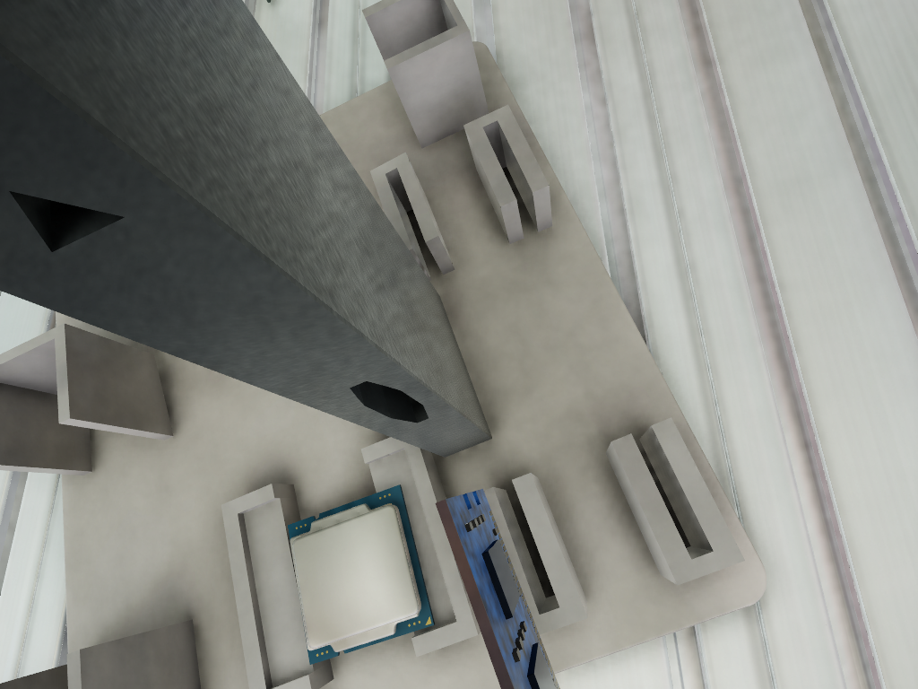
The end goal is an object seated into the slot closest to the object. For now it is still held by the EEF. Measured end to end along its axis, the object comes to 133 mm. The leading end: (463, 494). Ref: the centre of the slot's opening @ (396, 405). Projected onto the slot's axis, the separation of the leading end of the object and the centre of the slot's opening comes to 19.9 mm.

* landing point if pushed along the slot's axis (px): (423, 374)
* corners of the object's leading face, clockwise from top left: (435, 503), (445, 499), (483, 488), (476, 491)
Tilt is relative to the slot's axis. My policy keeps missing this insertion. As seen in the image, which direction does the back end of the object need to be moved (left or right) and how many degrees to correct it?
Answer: Left, 2 degrees
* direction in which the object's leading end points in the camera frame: [-0.36, -0.89, 0.29]
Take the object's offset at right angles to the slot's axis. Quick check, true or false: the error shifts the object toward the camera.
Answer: True
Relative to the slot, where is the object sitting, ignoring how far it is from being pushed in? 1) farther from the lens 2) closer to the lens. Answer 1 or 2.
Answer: 2
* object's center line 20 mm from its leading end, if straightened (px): (512, 641)
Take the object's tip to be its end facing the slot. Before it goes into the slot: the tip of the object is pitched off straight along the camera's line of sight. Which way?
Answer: Toward the lens
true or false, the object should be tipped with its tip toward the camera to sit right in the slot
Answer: false
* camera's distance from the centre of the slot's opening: 9.3 cm
